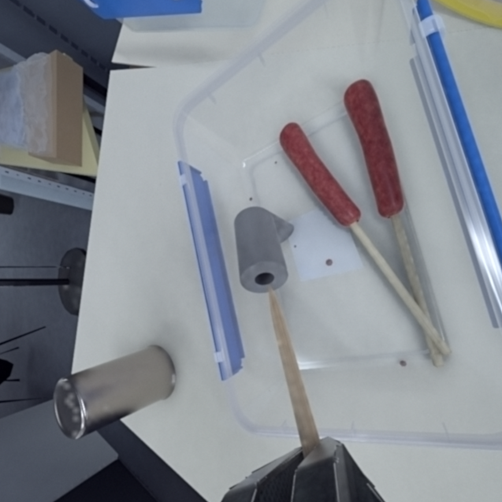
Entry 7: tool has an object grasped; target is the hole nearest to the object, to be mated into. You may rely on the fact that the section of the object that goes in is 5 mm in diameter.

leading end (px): [269, 284]
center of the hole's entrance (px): [264, 279]
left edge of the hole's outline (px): [254, 280]
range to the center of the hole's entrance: 11.5 cm
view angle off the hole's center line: 52°
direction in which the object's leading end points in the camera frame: [-0.17, -0.63, 0.76]
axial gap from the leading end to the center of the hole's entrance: 7 mm
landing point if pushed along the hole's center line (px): [266, 272]
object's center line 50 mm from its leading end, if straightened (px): [292, 401]
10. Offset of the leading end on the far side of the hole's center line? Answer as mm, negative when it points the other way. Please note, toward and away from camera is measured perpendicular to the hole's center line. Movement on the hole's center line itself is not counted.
-4
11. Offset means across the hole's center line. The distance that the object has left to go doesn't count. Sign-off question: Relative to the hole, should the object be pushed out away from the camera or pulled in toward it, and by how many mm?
Out away from the camera, 4 mm
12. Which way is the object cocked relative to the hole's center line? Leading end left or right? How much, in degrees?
left, 2°
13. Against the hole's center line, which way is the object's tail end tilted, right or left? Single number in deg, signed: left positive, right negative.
-2
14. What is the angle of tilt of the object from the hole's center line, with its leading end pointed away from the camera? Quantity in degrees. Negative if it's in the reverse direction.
12
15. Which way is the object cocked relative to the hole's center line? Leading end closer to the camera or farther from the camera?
farther
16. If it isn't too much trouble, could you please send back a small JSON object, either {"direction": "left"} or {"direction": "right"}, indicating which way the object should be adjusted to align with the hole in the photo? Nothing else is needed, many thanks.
{"direction": "left"}
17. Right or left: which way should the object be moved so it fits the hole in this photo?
left
